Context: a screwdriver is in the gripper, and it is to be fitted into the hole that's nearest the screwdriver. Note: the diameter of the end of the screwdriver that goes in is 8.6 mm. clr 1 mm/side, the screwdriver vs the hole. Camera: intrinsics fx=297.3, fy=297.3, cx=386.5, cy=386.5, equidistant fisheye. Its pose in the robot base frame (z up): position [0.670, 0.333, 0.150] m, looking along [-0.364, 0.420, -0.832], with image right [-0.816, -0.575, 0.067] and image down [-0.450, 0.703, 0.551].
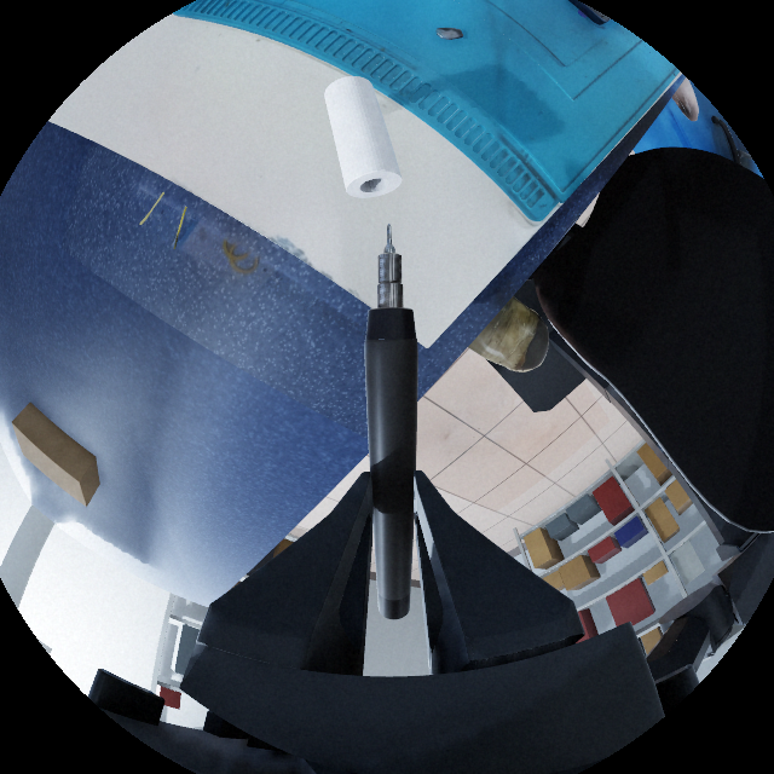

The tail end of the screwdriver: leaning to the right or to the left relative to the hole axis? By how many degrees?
Left, 11°

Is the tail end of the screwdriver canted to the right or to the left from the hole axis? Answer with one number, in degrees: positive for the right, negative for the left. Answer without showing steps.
-11

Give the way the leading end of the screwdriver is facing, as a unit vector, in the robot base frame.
[0.53, -0.76, -0.37]

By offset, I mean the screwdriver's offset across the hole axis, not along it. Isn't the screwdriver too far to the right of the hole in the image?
Yes

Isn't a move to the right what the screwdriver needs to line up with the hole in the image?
No

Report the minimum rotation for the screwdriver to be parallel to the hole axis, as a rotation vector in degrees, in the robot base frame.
[4, -3, 11]

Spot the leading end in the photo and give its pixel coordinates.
(389, 223)

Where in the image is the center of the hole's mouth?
(374, 185)

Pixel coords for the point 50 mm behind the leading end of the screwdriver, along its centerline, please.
(391, 367)

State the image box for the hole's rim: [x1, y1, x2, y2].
[359, 178, 389, 192]

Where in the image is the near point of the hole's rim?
(372, 179)

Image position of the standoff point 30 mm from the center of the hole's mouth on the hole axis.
(393, 262)

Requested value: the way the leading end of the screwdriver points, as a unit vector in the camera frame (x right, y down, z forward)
[-0.02, -0.98, -0.21]

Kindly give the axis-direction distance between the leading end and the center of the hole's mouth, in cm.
1.58 cm

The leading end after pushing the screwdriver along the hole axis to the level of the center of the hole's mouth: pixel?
(379, 184)
